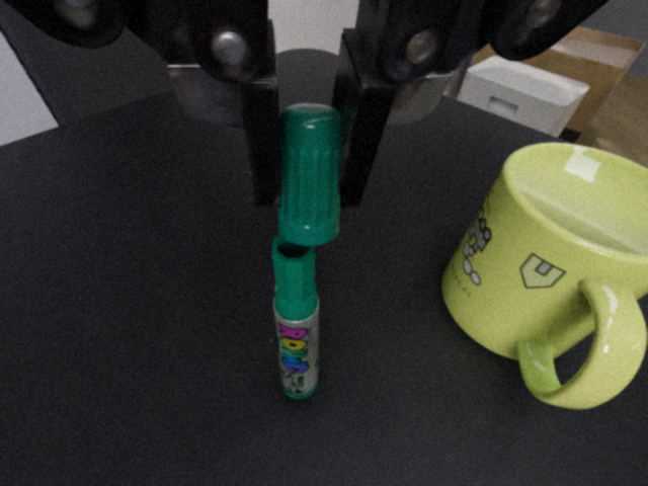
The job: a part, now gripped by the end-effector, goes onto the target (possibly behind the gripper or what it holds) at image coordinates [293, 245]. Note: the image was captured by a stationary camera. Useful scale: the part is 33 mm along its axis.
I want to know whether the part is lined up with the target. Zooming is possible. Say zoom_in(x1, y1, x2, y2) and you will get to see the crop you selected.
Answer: zoom_in(120, 40, 380, 300)
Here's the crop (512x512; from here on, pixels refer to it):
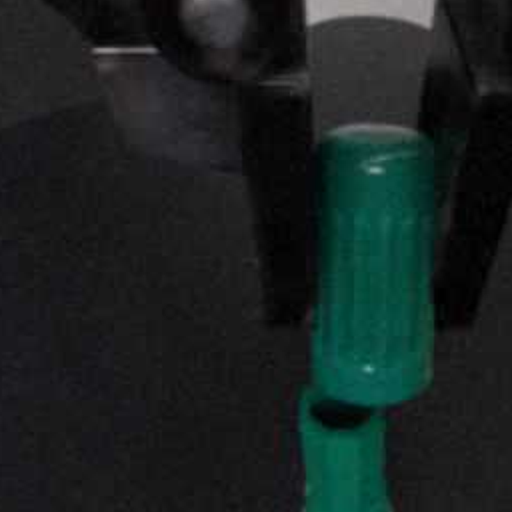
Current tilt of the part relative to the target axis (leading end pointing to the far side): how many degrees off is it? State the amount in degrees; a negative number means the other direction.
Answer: -15
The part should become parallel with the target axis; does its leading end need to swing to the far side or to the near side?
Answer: far side
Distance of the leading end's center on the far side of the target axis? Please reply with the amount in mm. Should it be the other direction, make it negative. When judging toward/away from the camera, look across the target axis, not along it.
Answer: 2.9
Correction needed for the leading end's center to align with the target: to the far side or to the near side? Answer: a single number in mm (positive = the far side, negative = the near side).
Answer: -2.9
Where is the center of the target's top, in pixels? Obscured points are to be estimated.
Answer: x=342, y=404
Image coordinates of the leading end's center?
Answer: x=372, y=373
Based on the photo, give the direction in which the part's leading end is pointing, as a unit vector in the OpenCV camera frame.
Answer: [-0.05, 0.83, 0.56]
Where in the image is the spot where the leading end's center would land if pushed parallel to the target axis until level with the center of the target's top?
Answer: x=372, y=388
